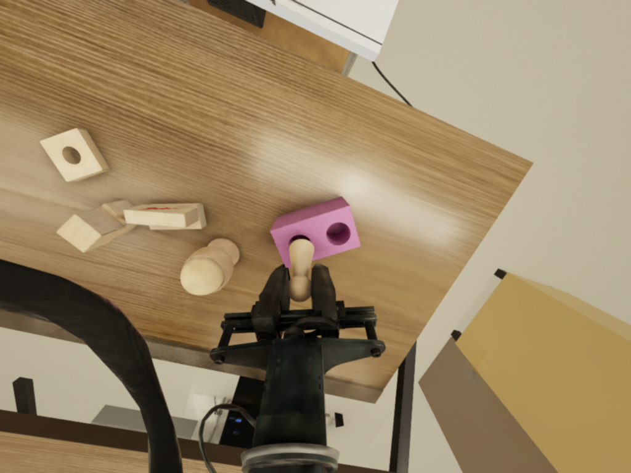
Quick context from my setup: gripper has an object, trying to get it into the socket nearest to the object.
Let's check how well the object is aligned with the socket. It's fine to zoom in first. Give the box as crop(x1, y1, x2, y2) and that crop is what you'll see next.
crop(240, 210, 360, 330)
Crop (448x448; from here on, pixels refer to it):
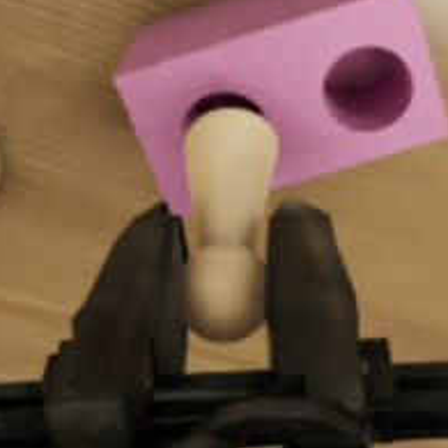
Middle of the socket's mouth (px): [225, 134]
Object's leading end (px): [231, 146]
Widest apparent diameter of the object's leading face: 94 px
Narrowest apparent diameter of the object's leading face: 74 px
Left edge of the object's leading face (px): [184, 143]
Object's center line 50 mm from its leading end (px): [224, 291]
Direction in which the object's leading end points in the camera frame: [-0.03, -0.56, 0.83]
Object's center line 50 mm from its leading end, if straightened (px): [224, 245]
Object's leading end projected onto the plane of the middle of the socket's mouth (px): [233, 122]

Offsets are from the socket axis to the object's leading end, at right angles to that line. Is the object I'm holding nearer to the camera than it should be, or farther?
It's nearer than it should be.

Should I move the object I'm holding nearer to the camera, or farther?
I should move it farther.

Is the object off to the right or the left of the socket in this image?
The right

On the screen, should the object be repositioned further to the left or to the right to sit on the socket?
It should be repositioned further to the left.

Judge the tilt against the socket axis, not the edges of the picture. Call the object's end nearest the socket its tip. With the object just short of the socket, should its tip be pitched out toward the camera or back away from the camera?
Back away from the camera

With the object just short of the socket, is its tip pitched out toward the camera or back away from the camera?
Out toward the camera
